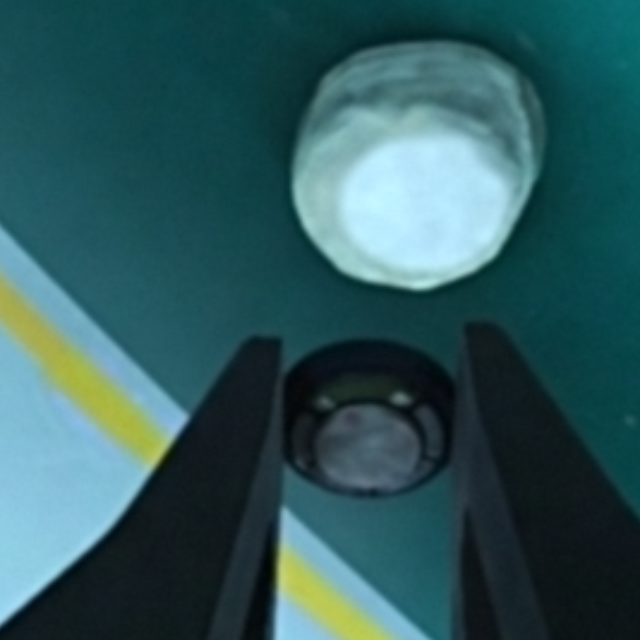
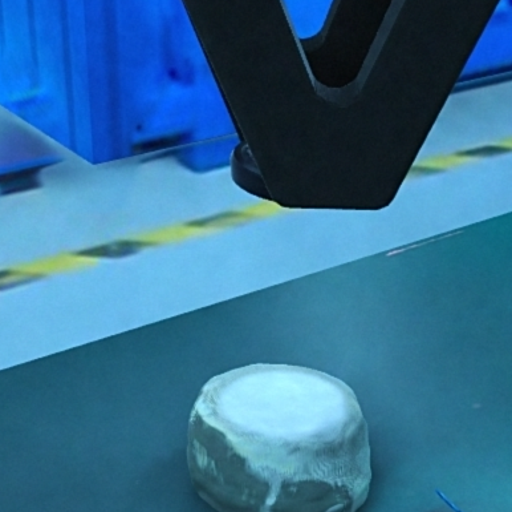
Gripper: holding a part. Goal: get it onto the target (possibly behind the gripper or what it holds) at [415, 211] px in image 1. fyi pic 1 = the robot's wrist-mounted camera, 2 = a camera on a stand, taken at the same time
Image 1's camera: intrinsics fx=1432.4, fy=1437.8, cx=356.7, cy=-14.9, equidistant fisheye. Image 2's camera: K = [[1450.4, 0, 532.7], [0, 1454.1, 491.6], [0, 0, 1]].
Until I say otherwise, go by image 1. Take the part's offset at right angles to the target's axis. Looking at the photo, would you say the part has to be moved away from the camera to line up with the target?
Yes
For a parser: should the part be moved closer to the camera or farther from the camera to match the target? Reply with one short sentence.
It should be moved farther from the camera.
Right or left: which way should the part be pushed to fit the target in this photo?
It should be pushed to the right.
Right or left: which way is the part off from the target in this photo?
It's off to the left.
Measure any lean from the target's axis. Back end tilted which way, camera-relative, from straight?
Toward the camera.
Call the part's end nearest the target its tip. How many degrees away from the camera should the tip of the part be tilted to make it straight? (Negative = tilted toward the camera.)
-3.1°
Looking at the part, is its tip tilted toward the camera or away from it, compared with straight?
away
